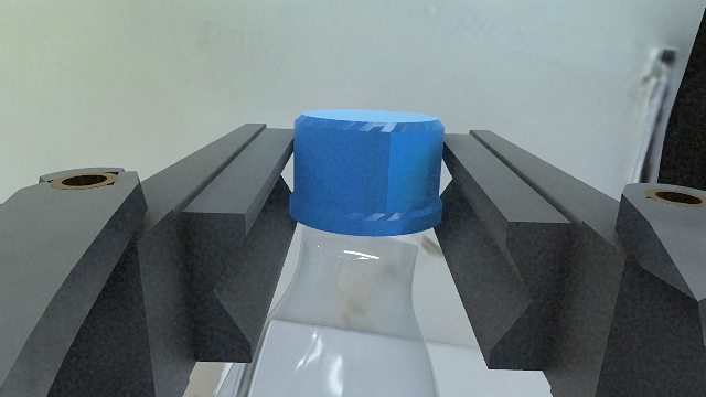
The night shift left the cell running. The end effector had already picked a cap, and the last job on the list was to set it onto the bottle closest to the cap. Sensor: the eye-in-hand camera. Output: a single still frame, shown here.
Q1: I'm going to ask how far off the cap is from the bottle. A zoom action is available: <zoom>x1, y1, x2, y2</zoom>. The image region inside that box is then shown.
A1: <zoom>250, 120, 460, 330</zoom>
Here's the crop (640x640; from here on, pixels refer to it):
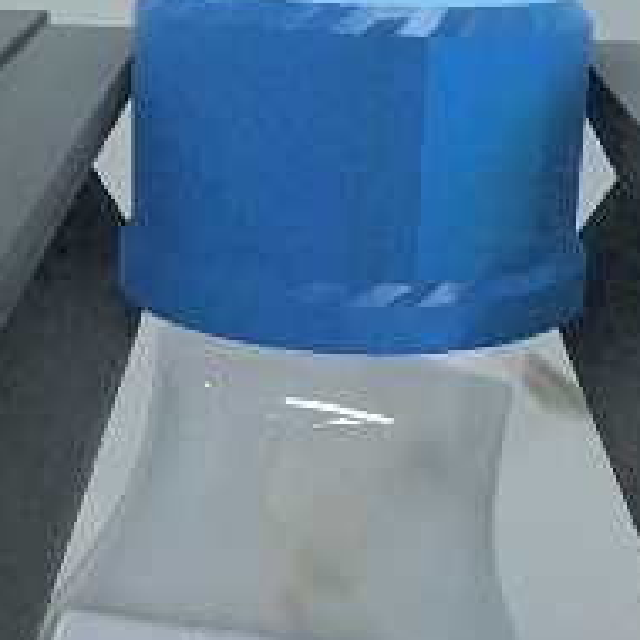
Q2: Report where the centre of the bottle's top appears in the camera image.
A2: (336, 354)
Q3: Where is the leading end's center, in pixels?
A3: (350, 280)
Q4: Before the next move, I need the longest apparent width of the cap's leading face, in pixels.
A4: 465 px
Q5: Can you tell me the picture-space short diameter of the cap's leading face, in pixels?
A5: 132 px
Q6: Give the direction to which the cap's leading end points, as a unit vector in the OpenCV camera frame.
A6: [-0.03, 0.97, 0.26]
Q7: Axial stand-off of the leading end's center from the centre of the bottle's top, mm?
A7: 5.5 mm
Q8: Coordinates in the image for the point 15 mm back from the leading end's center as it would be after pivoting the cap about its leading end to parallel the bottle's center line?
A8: (383, 72)
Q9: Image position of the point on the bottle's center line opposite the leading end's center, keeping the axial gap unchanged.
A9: (348, 281)
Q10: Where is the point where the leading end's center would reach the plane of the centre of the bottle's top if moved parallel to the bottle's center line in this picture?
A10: (339, 352)
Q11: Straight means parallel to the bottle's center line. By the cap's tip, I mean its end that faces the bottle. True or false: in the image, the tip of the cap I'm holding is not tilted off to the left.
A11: True
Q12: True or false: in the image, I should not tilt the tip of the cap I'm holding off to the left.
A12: False
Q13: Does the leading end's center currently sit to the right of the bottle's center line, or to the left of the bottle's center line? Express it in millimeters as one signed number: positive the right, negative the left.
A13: +0.1
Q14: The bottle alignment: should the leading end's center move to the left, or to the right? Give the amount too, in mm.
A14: Left, 0.1 mm
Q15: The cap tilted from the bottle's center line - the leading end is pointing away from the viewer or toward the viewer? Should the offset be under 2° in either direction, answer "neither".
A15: neither
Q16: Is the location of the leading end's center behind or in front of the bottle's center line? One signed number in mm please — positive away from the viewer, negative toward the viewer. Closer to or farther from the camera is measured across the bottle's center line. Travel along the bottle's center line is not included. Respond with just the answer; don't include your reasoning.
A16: +0.5
